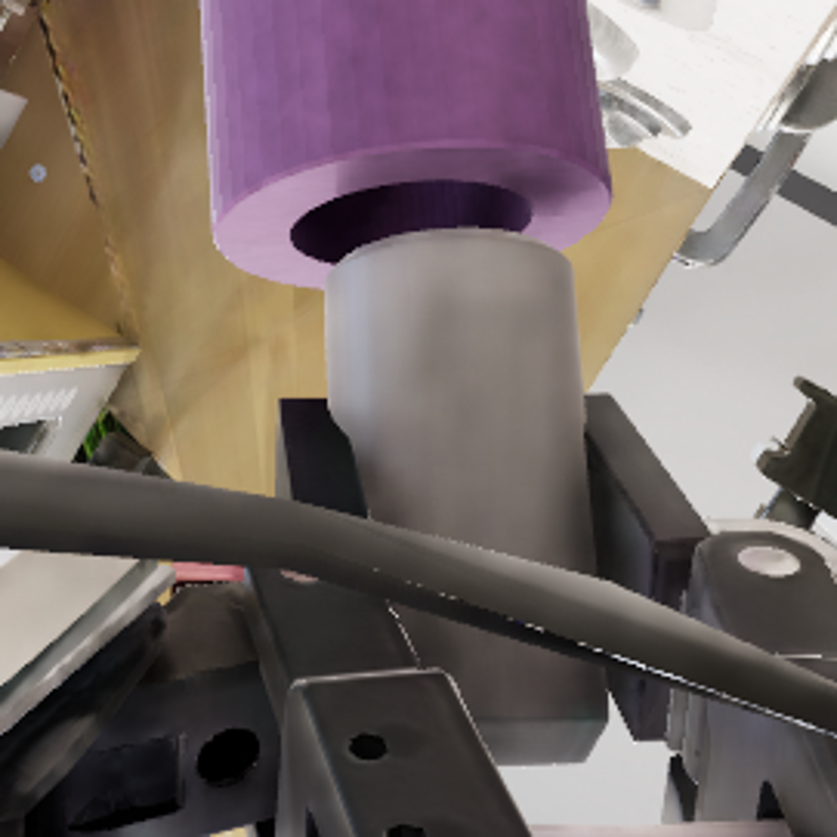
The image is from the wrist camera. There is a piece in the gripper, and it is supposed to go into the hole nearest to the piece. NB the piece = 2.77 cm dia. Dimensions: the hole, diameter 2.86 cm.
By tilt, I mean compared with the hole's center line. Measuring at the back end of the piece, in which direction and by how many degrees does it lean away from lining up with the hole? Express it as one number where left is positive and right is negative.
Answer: +2°
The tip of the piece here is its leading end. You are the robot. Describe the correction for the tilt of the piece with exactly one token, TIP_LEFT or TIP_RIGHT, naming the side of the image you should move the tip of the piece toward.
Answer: TIP_LEFT
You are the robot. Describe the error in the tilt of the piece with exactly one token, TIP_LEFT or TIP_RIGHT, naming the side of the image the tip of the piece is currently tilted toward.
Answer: TIP_RIGHT
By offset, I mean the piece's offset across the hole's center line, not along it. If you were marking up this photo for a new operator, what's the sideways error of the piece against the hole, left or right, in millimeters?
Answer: Right, 4 mm
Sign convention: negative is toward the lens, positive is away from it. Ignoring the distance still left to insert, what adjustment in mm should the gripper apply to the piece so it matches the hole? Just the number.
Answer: 6
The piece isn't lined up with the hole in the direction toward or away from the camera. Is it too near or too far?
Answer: Too near
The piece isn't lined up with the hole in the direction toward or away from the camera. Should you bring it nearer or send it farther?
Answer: Farther
